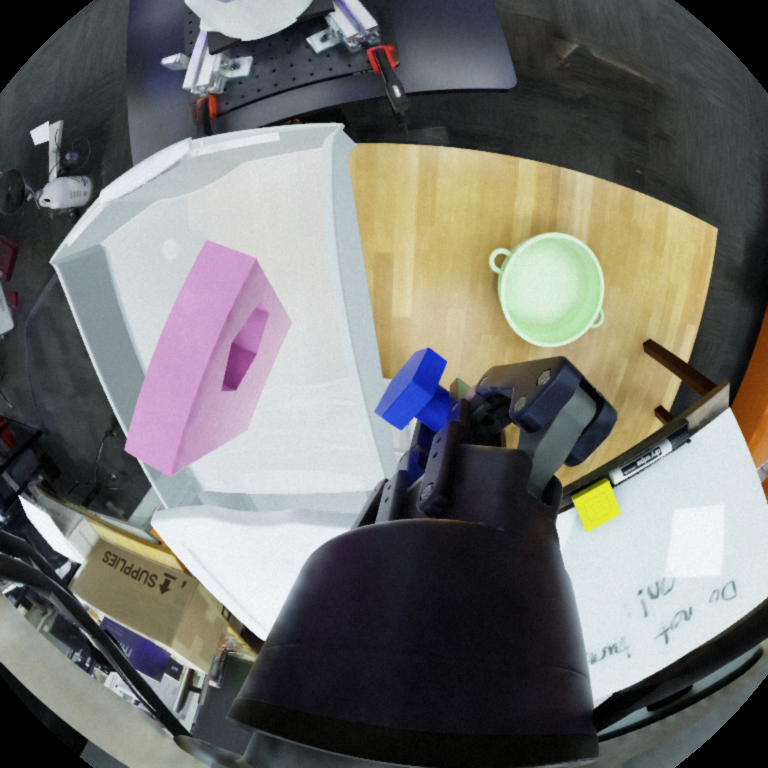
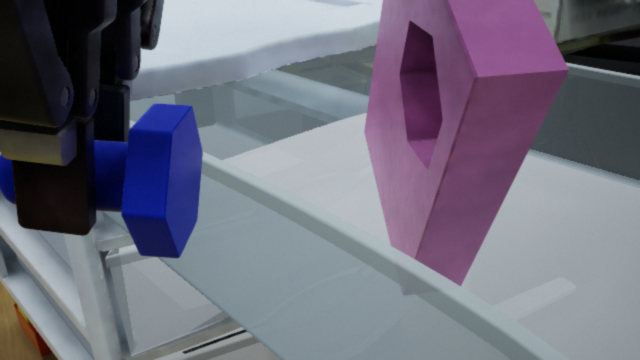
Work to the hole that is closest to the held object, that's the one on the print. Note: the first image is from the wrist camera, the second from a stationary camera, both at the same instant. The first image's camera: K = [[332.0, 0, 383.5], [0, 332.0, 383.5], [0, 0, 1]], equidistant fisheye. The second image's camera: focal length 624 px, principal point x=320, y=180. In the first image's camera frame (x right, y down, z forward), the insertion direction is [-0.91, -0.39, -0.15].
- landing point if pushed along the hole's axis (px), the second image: x=423, y=158

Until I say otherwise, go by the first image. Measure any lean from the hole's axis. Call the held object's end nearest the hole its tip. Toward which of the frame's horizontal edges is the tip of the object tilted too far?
Toward the top edge
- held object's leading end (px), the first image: x=399, y=381
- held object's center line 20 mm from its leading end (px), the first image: x=428, y=402
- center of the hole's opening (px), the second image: x=418, y=94

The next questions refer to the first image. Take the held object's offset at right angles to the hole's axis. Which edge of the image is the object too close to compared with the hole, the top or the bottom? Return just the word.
top

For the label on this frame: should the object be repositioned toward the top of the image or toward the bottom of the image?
Bottom
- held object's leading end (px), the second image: x=186, y=181
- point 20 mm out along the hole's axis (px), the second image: x=359, y=99

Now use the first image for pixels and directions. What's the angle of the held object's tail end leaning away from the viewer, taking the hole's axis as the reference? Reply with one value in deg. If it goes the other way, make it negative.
0.3
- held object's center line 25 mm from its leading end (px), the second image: x=109, y=176
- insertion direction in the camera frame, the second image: [0.99, -0.10, 0.11]

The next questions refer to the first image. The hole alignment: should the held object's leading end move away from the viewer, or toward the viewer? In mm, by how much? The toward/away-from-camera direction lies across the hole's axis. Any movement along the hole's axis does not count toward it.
14.2 mm toward

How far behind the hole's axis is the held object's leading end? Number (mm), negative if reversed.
14.2
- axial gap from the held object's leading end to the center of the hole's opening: 78.8 mm
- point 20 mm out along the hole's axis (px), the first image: x=282, y=365
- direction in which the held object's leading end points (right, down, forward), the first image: [-0.81, -0.57, -0.15]
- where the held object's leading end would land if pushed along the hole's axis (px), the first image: x=265, y=323
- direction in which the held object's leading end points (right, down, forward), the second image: [1.00, 0.06, -0.02]
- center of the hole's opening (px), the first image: x=246, y=349

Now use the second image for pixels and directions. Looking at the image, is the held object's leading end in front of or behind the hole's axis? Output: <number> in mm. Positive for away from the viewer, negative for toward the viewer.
0.1

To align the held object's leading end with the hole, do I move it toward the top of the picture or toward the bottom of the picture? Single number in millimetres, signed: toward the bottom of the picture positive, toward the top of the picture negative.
-21.4
